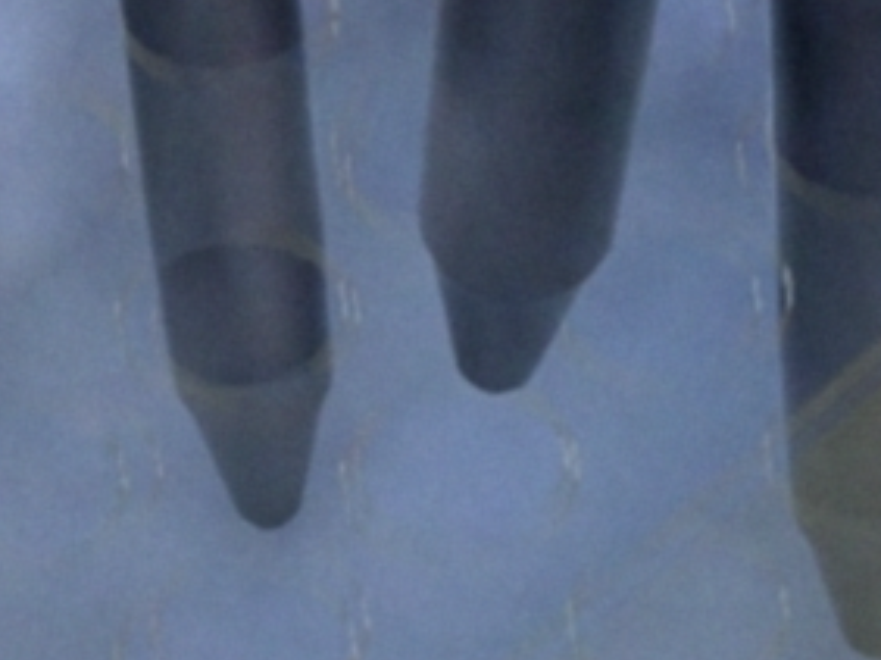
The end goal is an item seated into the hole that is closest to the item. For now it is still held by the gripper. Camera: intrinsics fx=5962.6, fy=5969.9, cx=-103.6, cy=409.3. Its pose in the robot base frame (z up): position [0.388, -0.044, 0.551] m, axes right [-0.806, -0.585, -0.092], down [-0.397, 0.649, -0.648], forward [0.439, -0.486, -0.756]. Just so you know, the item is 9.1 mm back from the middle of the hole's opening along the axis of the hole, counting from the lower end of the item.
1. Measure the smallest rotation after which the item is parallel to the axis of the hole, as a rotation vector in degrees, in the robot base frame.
[0, 7, 0]

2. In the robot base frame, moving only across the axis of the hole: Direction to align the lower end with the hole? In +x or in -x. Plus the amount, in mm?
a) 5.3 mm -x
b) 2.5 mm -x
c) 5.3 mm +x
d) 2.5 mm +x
d
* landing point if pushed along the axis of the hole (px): [497, 486]

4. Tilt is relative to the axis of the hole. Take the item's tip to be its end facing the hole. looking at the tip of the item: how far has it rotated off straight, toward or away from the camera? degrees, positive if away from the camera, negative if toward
+4°
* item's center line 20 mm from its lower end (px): [528, 137]

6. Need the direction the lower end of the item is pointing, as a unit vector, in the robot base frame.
[0.12, 0.00, -0.99]

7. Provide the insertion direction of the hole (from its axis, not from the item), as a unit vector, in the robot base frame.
[0.00, 0.00, -1.00]

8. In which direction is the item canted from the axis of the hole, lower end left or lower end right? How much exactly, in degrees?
6° left
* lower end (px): [494, 376]

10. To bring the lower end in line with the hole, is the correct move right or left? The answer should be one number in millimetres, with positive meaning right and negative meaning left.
-2.0

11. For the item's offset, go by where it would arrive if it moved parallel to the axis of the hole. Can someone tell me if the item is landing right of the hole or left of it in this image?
It's landing right of it.
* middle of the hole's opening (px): [460, 464]

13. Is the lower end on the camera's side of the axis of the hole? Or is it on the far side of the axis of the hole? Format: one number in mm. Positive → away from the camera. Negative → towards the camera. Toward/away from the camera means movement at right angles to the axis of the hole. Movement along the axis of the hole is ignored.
-1.6
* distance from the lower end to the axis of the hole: 2.6 mm
